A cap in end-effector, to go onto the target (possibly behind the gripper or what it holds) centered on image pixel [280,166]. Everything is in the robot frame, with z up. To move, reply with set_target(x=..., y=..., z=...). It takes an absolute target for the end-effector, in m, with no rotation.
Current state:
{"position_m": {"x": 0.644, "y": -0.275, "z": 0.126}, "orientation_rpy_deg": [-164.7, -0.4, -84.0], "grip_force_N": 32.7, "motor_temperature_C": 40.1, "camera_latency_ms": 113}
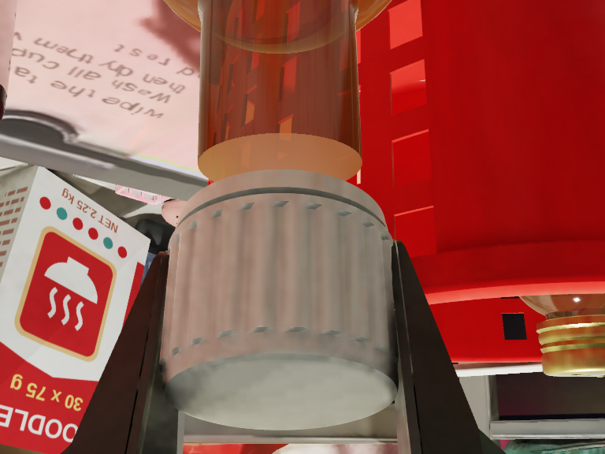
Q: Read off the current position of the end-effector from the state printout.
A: {"x": 0.644, "y": -0.275, "z": 0.126}
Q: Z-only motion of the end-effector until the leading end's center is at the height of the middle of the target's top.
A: set_target(x=0.644, y=-0.275, z=0.117)
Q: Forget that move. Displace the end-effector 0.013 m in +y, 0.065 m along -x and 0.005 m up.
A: set_target(x=0.579, y=-0.262, z=0.131)
